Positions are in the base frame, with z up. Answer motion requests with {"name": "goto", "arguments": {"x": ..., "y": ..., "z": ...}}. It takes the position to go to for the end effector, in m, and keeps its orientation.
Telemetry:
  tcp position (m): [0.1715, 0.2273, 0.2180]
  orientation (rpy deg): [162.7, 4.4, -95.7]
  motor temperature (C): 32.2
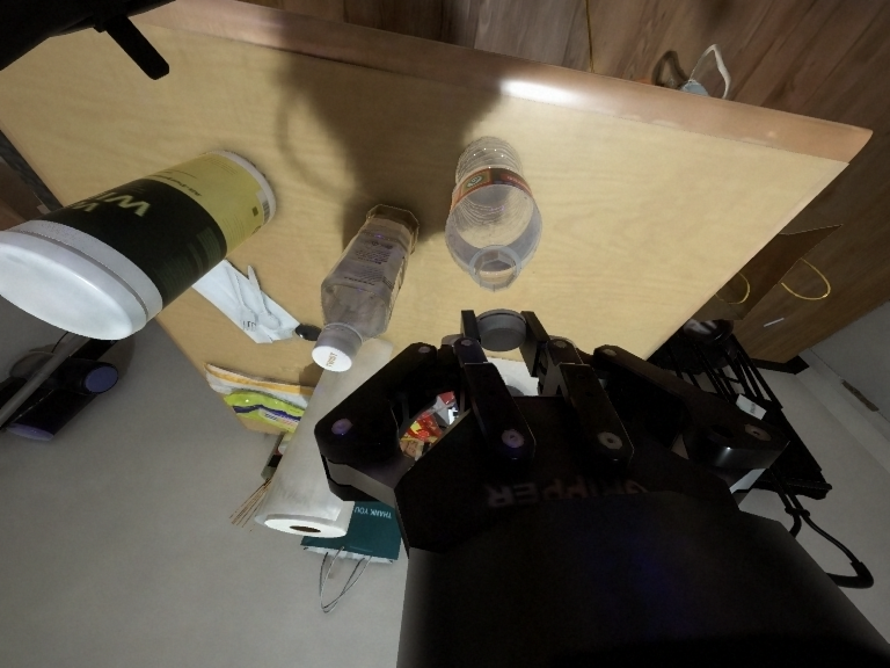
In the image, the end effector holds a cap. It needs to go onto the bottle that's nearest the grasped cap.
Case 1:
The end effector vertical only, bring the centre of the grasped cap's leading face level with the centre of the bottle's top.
{"name": "goto", "arguments": {"x": 0.1715, "y": 0.2273, "z": 0.1937}}

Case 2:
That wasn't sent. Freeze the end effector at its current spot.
{"name": "goto", "arguments": {"x": 0.1715, "y": 0.2273, "z": 0.2180}}
